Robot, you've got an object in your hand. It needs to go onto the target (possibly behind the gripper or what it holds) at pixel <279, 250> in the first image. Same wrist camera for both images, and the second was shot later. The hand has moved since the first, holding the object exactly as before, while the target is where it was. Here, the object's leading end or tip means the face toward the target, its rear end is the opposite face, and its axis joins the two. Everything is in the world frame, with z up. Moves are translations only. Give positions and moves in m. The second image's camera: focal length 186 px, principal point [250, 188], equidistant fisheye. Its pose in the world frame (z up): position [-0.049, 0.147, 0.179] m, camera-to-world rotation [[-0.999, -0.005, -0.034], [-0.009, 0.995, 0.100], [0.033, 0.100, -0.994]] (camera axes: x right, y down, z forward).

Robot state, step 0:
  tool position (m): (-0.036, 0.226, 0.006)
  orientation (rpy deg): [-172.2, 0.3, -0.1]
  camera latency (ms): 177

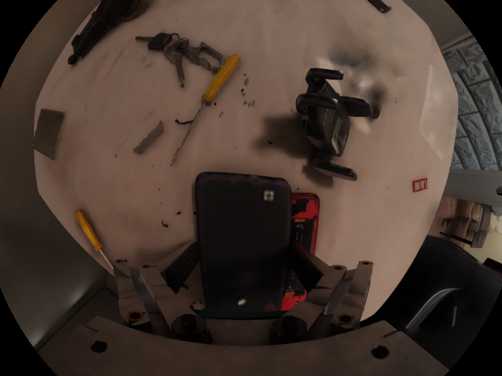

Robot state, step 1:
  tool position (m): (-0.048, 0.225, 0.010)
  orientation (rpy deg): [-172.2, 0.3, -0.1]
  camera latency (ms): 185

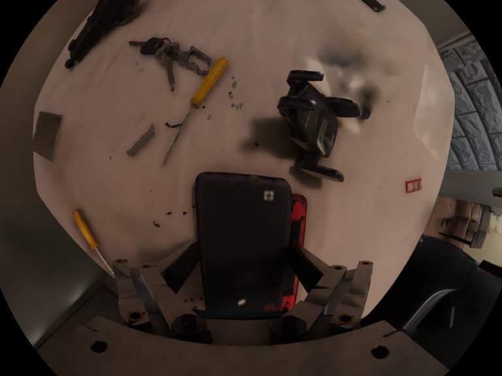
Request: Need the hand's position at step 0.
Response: (-0.036, 0.226, 0.006)
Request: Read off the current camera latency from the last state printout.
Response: 185 ms
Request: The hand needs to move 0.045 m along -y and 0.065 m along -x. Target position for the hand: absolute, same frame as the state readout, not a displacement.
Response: (-0.113, 0.180, 0.010)
